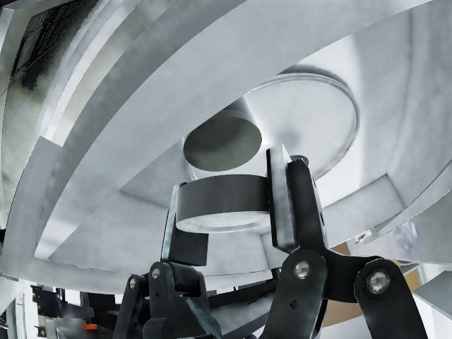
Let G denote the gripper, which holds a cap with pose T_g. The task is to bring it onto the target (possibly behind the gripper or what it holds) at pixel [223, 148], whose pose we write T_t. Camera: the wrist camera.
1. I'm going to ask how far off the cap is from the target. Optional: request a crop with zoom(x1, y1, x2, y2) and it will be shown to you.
zoom(110, 100, 340, 330)
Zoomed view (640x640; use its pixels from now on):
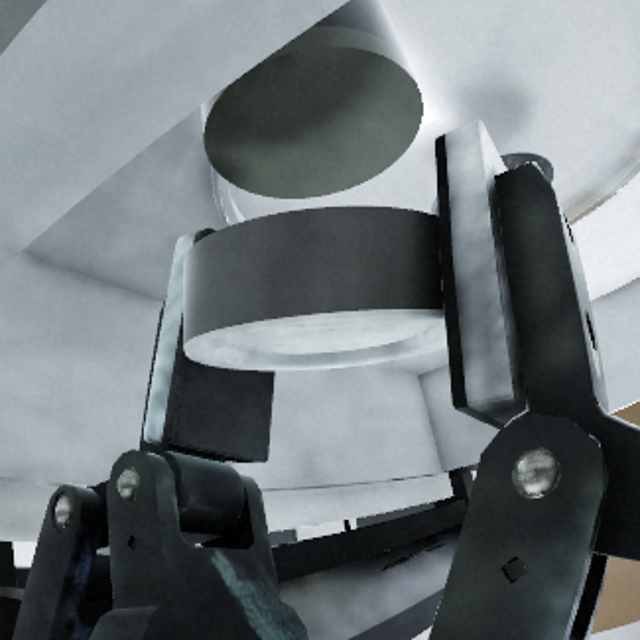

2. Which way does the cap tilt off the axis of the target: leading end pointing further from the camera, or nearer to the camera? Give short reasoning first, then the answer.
Leading end at (325, 263)
10 mm back along its center line: (331, 330)
If it were straight, that would be at (339, 326)
The difference has a component of 3.9 px further from the camera
At about 2.5 px/mm, that's 3.9 / 2.5 = 1.6 mm
Its rear end leans asin(1.6 / 10) = 9° that way, so its leading end points nearer to the camera
Answer: nearer

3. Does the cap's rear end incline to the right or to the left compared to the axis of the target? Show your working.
Leading end at (325, 263)
10 mm back along its center line: (331, 330)
If it were straight, that would be at (339, 326)
The difference has a component of 8.9 px to the left
At about 7.23 px/mm, that's 8.9 / 7.23 = 1.2 mm
Its rear end leans asin(1.2 / 10) = 7° that way, so its leading end points to the right
Answer: left

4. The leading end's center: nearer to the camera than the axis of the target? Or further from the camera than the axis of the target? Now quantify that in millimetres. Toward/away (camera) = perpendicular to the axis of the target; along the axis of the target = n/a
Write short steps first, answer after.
Leading end at (325, 263), target at (316, 133)
Gap along the axis ≈ 28.1 mm
Pushed straight on, it lands at (294, 121)
Its miss has a component of 16.4 px nearer to the camera
Scale that way ≈ 3.72 px/mm
Offset = 16.4 / 3.72 = 4.4 mm
Answer: nearer, 4.4 mm

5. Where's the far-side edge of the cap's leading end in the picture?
(337, 296)

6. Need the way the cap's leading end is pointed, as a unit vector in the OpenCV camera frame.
[-0.08, -0.90, 0.43]
